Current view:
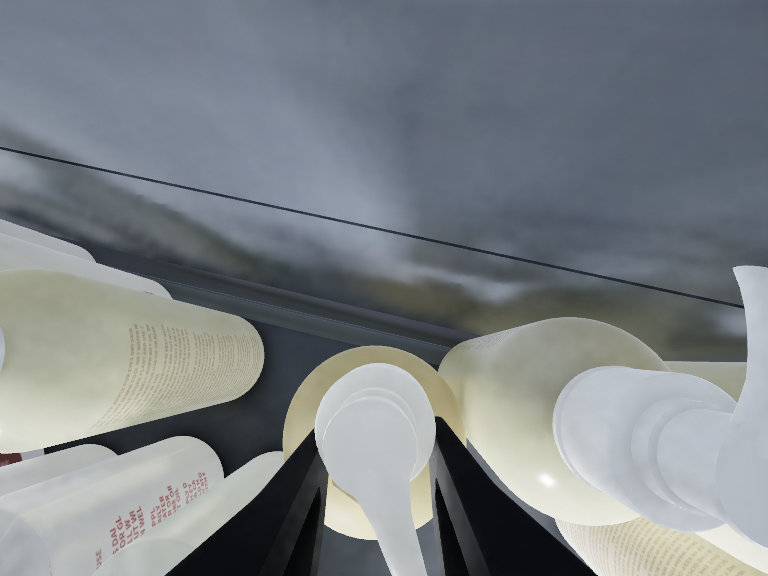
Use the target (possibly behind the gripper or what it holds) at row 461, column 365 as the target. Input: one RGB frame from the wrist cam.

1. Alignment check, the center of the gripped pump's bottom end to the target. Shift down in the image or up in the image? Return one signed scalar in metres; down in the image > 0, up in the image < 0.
+0.0148
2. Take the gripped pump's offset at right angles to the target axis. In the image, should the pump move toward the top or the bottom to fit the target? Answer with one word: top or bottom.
bottom
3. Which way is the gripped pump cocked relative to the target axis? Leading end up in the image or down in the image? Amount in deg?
Up, 1 degree
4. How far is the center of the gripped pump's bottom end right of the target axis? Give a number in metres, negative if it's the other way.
+0.0045
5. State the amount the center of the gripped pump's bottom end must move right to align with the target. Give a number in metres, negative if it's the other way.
-0.0045
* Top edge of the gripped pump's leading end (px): (378, 363)
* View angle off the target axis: 14 degrees
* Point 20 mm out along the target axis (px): (358, 481)
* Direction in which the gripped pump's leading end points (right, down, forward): [0.03, 0.16, 0.99]
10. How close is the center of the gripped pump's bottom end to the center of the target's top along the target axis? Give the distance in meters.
Can't tell exactly from nearly end-on: roughly 0.0040 to 0.0180 m. A look from the side would help.
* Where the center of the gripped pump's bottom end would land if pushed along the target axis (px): (380, 410)
